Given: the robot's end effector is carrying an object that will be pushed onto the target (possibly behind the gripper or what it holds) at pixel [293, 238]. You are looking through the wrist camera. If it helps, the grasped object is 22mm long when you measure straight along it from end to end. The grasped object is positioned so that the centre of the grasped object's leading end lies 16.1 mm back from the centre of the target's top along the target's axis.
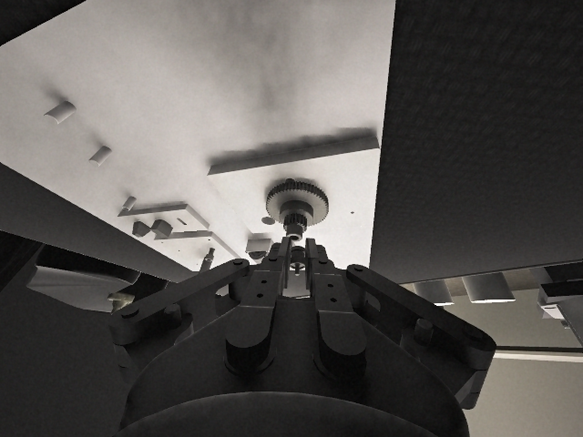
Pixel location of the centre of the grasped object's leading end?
[298, 249]
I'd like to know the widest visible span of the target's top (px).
17
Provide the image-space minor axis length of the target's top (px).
8
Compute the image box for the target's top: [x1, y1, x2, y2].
[285, 233, 302, 242]
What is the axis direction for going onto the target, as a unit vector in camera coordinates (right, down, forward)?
[0.09, -0.82, 0.57]
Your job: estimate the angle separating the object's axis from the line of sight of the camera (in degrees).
59
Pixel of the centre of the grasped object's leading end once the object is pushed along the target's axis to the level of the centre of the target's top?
[299, 233]
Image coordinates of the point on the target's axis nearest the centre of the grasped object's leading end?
[292, 254]
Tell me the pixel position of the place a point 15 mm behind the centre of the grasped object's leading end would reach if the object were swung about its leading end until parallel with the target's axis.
[296, 267]
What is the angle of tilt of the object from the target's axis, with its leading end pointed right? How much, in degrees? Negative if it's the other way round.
-1
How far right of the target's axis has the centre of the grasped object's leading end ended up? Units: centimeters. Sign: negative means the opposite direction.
0.45
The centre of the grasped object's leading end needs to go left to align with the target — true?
Yes
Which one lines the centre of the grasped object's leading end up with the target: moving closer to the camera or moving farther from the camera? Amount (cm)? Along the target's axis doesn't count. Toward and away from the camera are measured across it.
0.95 cm farther
